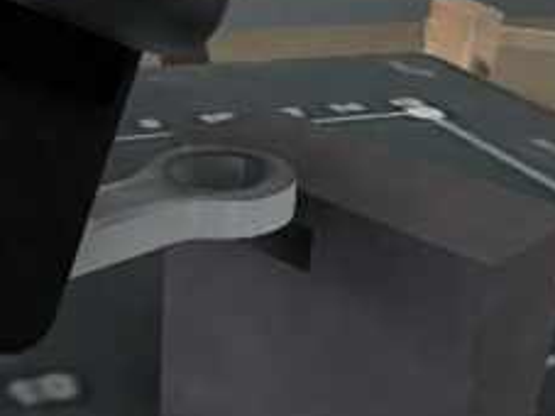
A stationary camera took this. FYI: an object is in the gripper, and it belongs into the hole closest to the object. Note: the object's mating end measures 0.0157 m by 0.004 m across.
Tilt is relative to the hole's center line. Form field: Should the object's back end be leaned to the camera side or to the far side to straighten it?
The back end should be leaned 3° to the camera side.
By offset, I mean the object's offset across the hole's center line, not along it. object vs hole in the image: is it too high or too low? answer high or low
high
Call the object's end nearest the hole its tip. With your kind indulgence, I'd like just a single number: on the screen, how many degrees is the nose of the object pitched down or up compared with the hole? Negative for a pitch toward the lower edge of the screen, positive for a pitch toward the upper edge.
-2°
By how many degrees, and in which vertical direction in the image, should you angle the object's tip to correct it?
2° up
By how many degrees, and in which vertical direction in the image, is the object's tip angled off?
2° down
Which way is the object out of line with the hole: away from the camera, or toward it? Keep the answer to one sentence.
It is out of line toward the camera.
